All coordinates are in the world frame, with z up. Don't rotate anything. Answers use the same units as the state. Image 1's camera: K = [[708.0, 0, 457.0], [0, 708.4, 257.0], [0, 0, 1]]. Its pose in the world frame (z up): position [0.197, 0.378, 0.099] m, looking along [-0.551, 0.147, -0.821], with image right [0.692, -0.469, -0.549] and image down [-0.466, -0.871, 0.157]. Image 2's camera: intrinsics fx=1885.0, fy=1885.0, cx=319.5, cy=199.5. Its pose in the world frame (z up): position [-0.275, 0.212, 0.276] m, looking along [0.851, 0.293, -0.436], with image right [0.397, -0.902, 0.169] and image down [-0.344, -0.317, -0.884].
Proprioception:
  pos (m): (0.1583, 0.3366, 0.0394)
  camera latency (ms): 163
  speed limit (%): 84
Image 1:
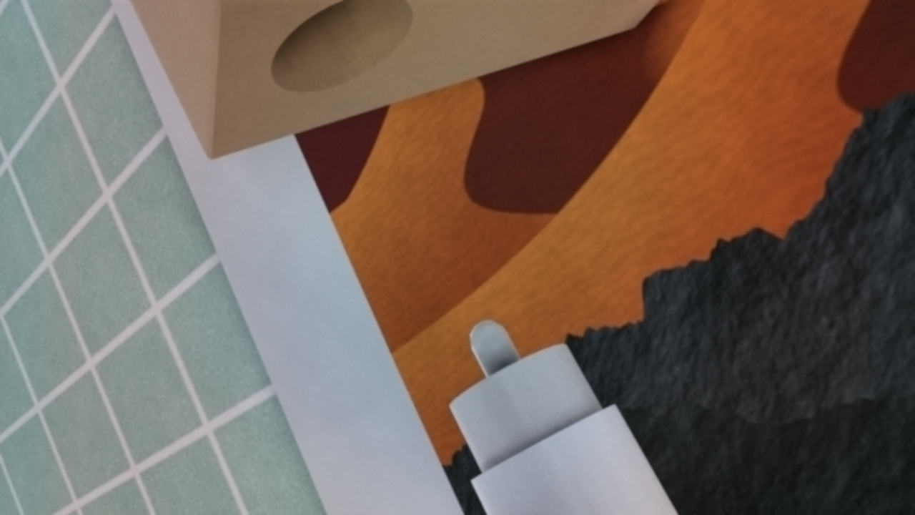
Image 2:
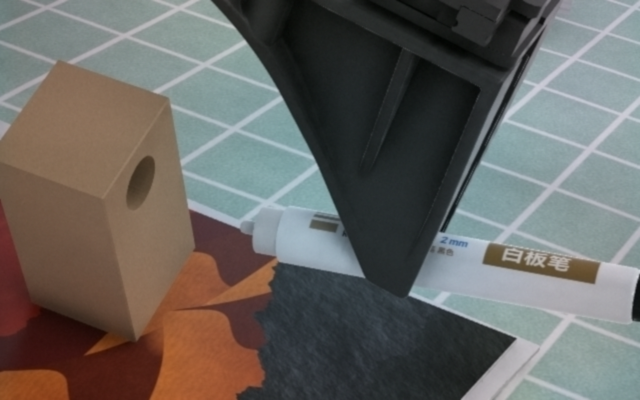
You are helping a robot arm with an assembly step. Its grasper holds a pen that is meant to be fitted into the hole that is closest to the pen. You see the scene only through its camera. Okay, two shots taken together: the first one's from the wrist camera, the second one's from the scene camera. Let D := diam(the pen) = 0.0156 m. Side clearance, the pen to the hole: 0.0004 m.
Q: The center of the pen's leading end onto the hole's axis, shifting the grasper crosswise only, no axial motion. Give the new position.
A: (0.1603, 0.3366, 0.0403)
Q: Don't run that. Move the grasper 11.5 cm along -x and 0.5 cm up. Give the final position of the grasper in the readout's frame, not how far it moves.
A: (0.0433, 0.3366, 0.0444)
